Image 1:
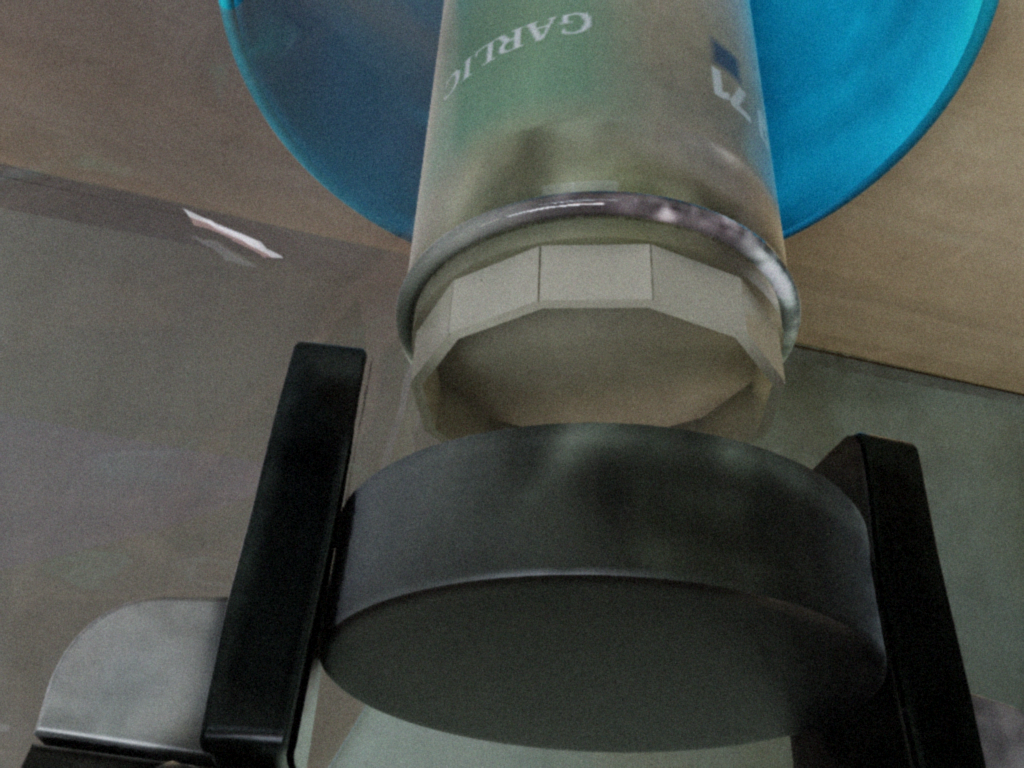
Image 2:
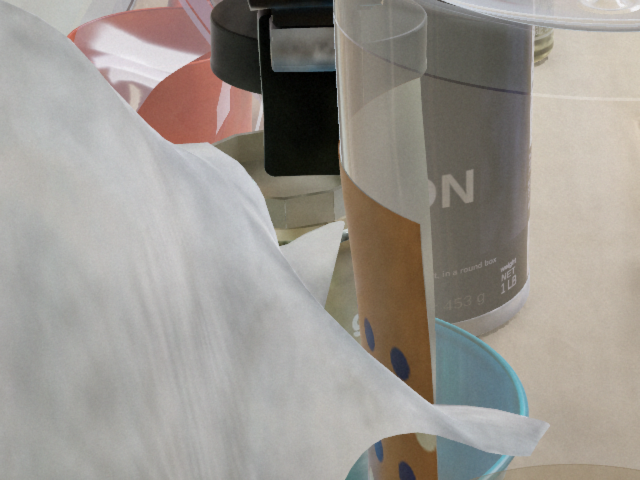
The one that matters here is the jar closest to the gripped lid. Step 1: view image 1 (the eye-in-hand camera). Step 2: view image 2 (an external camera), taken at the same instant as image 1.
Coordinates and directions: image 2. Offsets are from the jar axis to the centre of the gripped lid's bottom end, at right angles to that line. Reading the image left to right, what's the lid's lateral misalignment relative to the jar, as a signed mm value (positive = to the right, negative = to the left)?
+9.5 mm
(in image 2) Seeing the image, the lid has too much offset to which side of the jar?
The right
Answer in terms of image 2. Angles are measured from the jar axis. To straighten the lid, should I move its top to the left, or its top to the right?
Top to the left
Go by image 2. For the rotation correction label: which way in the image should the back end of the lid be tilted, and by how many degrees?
Left, 2.5°
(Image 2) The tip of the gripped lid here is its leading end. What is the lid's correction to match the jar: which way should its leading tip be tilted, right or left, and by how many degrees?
Right, 2.5 degrees
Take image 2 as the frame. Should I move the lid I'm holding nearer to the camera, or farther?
I should move it nearer.
